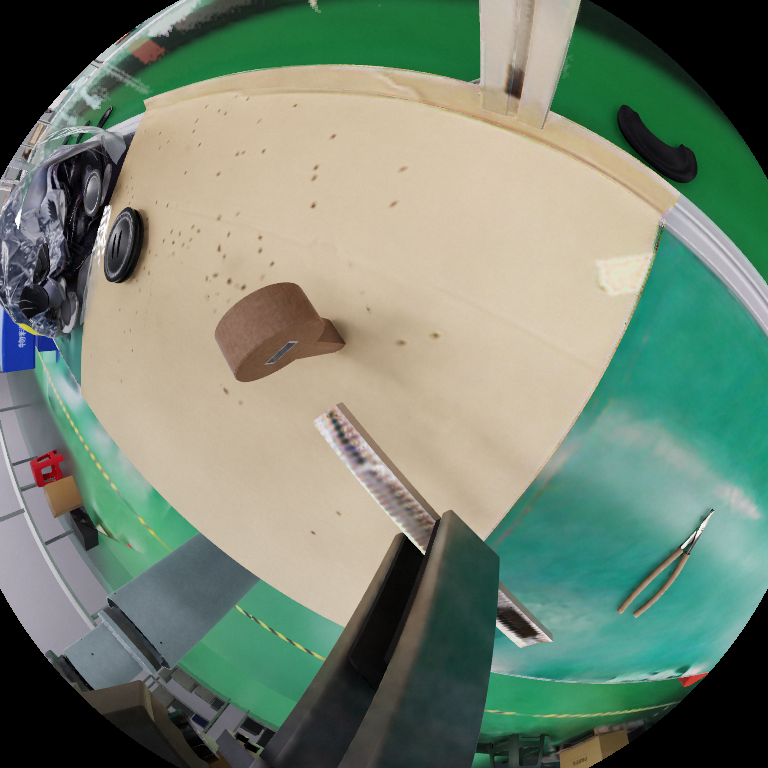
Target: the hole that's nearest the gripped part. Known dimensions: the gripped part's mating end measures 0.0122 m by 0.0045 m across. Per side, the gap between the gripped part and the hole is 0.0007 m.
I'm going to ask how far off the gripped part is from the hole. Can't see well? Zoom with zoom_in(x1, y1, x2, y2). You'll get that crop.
zoom_in(190, 260, 480, 550)
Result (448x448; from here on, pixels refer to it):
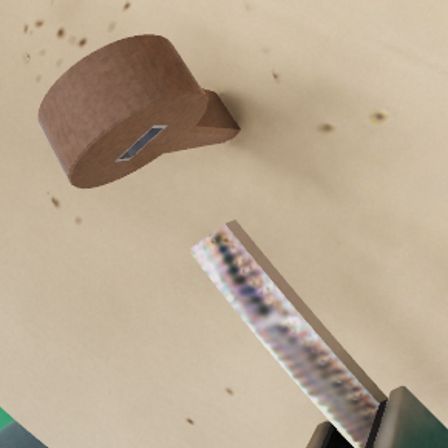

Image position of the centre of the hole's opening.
(140, 143)

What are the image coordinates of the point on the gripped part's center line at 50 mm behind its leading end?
(351, 404)

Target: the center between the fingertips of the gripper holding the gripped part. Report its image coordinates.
(397, 445)

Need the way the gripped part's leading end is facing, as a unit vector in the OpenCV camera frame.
[-0.63, -0.77, 0.09]

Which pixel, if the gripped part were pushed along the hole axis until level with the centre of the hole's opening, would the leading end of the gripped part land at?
(138, 120)

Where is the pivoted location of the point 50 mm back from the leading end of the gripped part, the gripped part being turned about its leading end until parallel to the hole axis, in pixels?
(335, 409)

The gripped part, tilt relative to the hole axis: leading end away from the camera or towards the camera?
away

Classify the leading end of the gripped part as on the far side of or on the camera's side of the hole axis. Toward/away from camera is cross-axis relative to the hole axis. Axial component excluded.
camera's side

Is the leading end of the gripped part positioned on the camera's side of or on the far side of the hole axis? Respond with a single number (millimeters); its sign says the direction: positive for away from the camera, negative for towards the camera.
-15

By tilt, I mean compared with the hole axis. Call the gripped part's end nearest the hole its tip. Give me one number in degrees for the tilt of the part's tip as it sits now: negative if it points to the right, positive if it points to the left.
+4.1°

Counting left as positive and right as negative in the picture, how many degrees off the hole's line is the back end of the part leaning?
-4.1°
